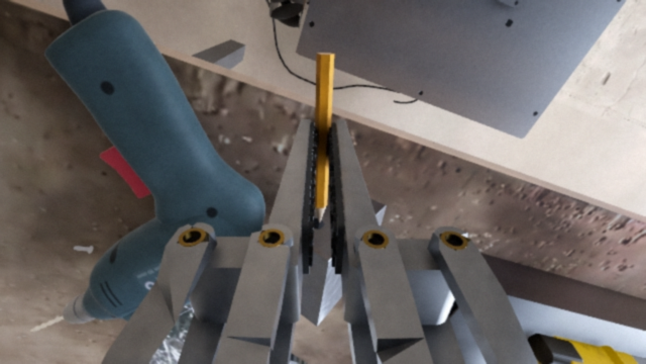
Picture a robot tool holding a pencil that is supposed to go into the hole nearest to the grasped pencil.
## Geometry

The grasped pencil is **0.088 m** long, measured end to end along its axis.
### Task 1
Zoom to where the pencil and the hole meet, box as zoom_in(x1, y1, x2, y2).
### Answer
zoom_in(280, 160, 390, 270)
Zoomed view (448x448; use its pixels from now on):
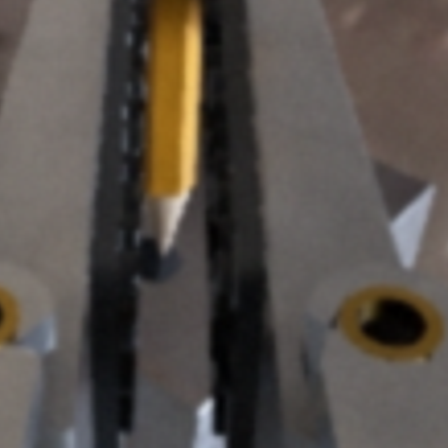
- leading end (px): (163, 255)
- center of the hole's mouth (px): (143, 258)
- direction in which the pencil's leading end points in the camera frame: [-0.03, 0.87, 0.48]
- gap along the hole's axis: 2.8 mm
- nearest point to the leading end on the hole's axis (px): (145, 242)
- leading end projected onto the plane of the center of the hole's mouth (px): (160, 271)
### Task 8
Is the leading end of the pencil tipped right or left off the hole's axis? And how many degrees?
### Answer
right, 5 degrees
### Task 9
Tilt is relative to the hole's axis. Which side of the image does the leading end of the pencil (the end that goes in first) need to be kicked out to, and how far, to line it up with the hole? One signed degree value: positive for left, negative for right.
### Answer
5°
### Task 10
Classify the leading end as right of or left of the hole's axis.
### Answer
right
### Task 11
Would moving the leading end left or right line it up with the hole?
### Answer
left
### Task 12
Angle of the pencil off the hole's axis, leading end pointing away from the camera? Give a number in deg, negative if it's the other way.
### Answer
-1
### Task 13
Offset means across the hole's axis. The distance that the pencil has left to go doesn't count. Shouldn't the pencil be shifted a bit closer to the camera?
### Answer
No
